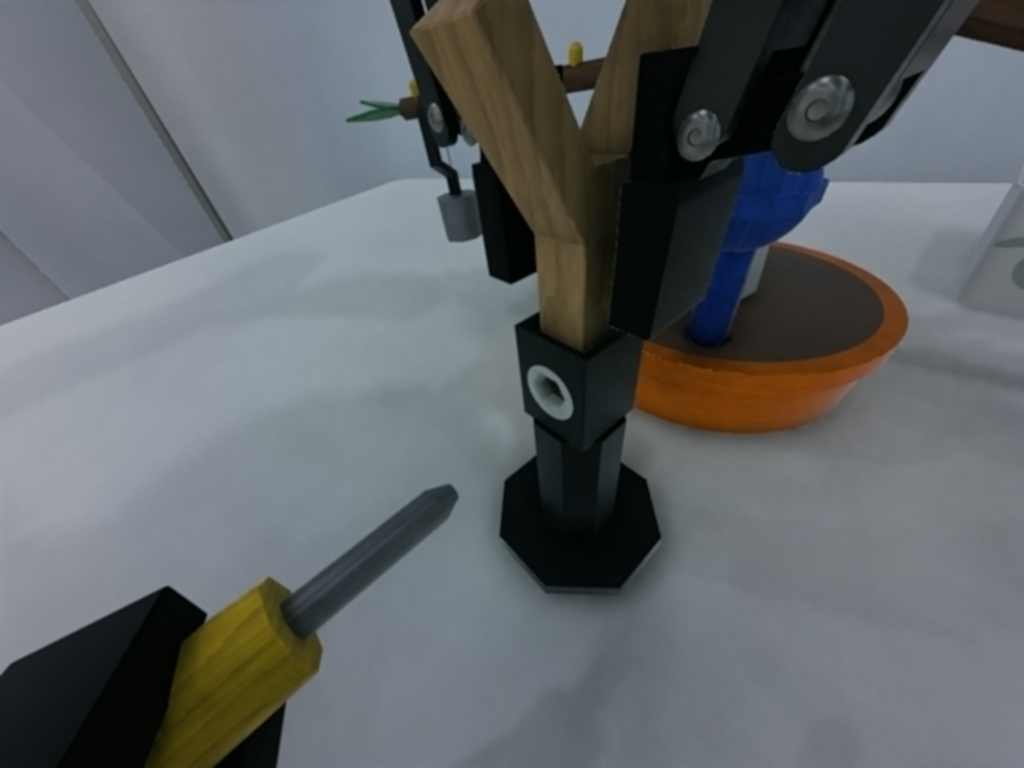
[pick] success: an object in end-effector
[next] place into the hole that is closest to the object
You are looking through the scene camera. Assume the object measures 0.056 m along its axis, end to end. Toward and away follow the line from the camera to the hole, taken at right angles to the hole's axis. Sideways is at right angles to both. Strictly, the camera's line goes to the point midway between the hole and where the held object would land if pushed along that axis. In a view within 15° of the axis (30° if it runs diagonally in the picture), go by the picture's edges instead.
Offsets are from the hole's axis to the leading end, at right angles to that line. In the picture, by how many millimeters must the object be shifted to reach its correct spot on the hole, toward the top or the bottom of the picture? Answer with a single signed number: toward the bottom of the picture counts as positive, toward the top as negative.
-4 mm
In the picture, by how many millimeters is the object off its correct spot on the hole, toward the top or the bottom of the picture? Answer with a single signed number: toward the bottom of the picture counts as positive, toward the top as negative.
+4 mm
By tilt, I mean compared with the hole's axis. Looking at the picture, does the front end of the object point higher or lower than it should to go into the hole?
higher
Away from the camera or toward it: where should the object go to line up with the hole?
Away from it
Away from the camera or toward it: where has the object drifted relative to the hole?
Toward it
